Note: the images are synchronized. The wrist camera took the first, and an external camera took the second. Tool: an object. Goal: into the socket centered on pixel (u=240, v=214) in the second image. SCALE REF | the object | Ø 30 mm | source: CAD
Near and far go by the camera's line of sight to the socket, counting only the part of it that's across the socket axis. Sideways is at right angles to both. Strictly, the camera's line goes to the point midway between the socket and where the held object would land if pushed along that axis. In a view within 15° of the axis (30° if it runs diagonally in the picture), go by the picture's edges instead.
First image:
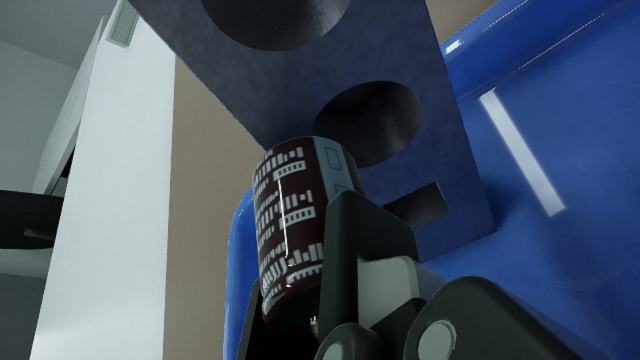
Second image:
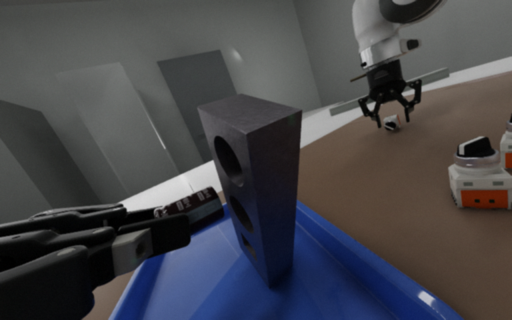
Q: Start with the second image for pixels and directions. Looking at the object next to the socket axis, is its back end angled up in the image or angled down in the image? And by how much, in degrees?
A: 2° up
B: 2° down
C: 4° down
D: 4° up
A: D
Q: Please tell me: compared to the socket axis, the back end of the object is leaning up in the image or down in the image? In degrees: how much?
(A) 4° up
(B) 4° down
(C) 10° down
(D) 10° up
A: A
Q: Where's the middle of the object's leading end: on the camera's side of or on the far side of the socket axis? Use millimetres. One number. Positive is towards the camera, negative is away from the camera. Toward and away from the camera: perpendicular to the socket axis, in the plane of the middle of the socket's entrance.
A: -9.8
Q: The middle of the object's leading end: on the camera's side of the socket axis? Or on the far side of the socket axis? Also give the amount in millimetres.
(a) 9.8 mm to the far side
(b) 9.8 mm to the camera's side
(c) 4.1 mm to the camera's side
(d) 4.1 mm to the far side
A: a
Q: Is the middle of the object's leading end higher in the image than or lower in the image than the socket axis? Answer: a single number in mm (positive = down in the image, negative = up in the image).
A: -19.7
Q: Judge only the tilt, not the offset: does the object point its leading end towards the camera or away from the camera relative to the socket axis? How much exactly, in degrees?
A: 3° away
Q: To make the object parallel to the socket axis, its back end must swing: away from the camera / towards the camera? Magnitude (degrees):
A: 3° away
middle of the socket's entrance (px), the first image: (366, 128)
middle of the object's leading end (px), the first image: (304, 174)
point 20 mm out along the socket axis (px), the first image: (388, 177)
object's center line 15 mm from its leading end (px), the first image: (311, 213)
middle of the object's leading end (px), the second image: (216, 201)
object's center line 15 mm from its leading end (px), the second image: (199, 209)
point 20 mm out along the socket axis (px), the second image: (218, 229)
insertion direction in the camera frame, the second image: [0.79, -0.42, 0.45]
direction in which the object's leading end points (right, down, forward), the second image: [0.81, -0.34, 0.48]
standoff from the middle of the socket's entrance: 9.7 mm
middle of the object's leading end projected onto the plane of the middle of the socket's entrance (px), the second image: (226, 195)
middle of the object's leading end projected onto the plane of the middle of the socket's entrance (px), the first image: (297, 151)
